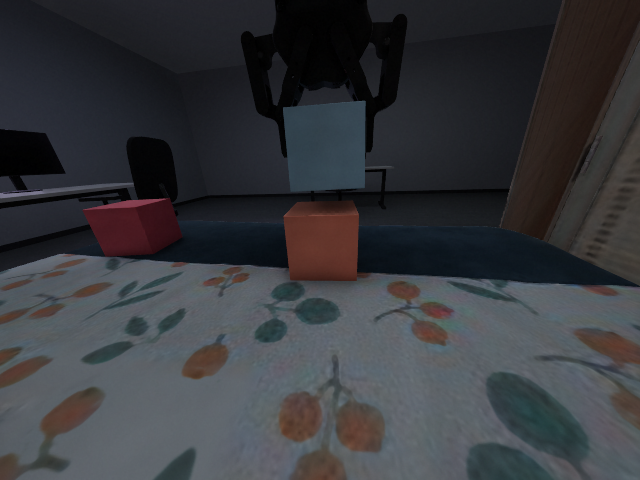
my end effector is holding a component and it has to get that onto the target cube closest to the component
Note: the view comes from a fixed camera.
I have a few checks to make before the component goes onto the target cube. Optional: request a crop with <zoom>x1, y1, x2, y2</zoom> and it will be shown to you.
<zoom>240, 90, 390, 240</zoom>
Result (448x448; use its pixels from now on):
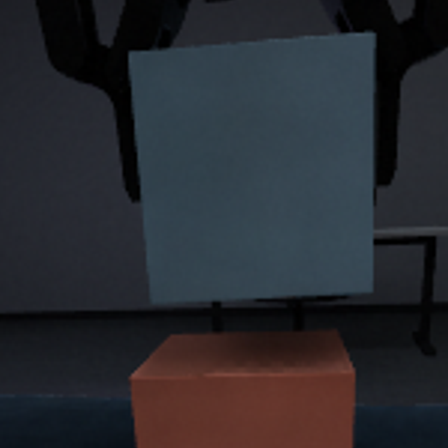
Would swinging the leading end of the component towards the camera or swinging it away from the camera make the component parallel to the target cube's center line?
Away
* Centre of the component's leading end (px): [263, 298]
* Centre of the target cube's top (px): [247, 349]
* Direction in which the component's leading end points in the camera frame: [0.05, 0.97, 0.25]
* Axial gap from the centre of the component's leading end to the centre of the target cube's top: 16.2 mm
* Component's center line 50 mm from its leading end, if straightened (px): [258, 146]
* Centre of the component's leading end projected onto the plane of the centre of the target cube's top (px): [264, 342]
